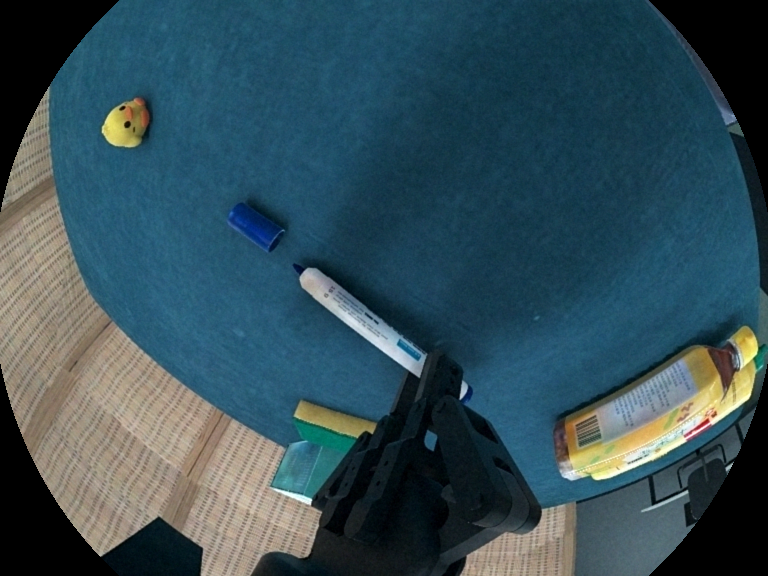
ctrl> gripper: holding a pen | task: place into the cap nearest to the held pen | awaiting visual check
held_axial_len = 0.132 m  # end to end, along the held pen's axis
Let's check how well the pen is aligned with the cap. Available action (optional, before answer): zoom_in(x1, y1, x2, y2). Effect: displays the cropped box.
zoom_in(260, 200, 360, 300)
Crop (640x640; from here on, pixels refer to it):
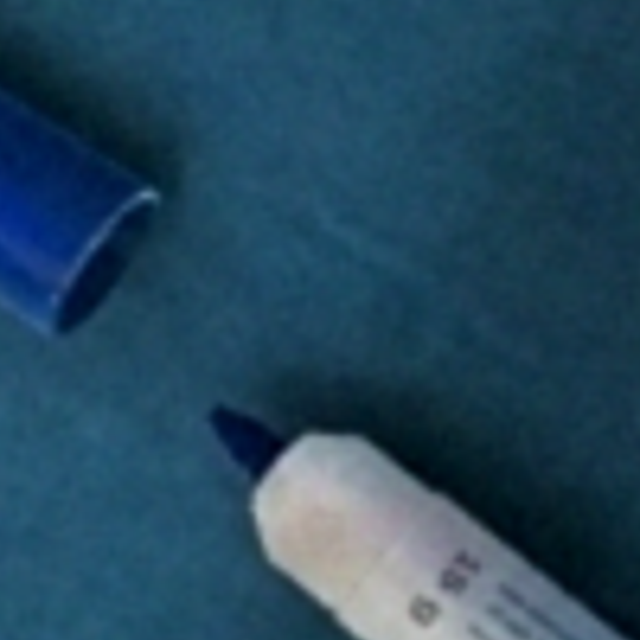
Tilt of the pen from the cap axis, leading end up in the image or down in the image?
Up
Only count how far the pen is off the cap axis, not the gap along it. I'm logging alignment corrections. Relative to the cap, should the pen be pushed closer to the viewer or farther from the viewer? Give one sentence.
It should be pushed closer to the viewer.
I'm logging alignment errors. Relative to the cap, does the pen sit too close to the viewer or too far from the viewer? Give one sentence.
It sits too far from the viewer.
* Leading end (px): (213, 413)
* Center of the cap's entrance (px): (106, 265)
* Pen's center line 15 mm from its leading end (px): (342, 519)
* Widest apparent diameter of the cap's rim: 163 px
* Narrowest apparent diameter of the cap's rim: 38 px
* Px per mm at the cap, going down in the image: 11.9
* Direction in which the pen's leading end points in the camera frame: [-0.78, -0.62, -0.08]
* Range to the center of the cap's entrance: 14.9 cm
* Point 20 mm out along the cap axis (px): (297, 395)
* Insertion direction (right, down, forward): [-0.82, -0.55, -0.18]
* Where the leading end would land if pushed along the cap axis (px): (88, 328)
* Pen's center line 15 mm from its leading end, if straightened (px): (353, 507)
